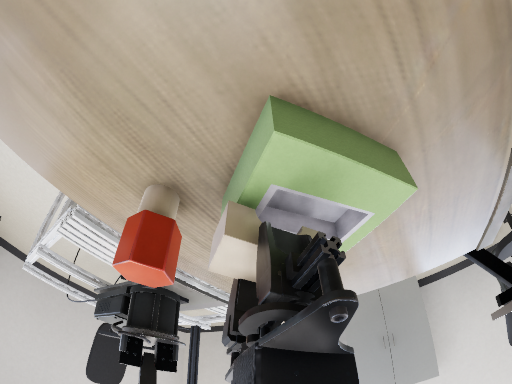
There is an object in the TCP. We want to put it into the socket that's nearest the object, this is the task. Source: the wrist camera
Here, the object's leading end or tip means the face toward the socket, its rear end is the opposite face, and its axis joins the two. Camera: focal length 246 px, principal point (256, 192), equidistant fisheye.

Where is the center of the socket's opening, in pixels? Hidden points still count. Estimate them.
(313, 219)
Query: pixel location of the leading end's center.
(268, 234)
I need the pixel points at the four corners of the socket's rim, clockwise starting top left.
(277, 188), (368, 214), (338, 240), (254, 223)
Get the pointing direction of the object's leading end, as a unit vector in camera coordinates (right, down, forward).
[0.01, -0.53, 0.85]
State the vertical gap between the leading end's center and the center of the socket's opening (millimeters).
10 mm
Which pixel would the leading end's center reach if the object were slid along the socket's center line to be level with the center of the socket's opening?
(268, 221)
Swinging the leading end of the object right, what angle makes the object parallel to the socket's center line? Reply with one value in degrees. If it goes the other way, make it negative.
1.5
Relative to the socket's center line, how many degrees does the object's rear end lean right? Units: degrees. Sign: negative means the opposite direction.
1.5
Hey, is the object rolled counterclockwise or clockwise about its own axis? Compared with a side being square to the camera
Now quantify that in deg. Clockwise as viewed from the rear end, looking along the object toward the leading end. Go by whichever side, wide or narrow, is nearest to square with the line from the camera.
Clockwise, 26.6°
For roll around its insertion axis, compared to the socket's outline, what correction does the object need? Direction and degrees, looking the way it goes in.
Counterclockwise 1.6°
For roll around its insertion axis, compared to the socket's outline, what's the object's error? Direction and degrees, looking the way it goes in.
Clockwise 1.6°
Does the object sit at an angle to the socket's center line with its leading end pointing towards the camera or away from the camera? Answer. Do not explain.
Away
